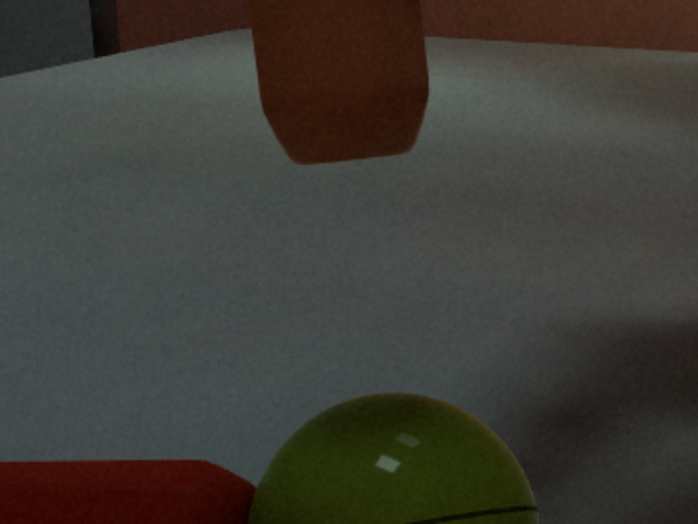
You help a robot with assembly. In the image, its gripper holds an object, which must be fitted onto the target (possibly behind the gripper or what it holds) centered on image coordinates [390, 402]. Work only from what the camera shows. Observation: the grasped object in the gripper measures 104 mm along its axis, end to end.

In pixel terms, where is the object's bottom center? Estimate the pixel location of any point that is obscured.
[381, 403]
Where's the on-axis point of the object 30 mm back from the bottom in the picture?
[349, 126]
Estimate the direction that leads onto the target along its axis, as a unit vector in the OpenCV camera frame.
[0.01, 0.94, 0.34]
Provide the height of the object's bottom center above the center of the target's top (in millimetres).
3.1 mm
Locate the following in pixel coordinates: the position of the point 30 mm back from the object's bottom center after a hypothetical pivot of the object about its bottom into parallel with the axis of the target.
[372, 130]
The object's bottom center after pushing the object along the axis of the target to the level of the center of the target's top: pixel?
[382, 430]
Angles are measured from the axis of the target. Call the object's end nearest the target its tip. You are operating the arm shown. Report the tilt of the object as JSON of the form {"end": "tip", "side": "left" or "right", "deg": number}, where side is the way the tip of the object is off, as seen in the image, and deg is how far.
{"end": "tip", "side": "right", "deg": 4.6}
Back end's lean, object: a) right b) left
b
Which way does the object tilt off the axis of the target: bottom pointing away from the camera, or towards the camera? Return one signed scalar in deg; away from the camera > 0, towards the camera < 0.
-11.8
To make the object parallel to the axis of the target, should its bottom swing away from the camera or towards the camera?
away
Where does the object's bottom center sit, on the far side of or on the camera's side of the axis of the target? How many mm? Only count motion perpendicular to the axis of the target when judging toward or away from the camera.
camera's side, 8.2 mm
